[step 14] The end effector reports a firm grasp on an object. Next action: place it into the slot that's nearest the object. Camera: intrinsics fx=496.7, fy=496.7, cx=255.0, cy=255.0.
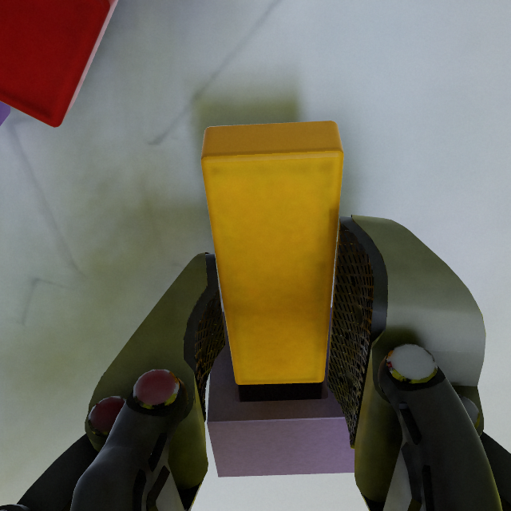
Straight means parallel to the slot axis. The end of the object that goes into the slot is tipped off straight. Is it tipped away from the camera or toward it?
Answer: away
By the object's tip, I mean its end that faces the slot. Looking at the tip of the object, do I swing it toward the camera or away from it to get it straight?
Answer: Toward
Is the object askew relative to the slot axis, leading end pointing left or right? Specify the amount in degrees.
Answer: 0 degrees
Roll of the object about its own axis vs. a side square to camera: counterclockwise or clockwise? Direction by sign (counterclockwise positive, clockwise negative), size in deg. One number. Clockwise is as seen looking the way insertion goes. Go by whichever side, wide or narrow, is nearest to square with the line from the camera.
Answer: 0
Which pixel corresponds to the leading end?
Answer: (279, 368)
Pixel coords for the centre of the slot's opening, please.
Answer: (280, 381)
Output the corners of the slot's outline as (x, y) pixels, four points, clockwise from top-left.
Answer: (235, 365), (323, 361), (328, 398), (234, 402)
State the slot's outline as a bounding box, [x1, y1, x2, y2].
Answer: [234, 361, 328, 402]
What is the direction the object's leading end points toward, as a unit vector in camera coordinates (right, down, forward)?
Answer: [0.05, 0.70, 0.71]
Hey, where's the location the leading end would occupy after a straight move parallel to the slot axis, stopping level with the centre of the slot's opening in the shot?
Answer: (279, 381)
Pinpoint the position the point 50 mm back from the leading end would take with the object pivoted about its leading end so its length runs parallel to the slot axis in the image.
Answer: (276, 258)
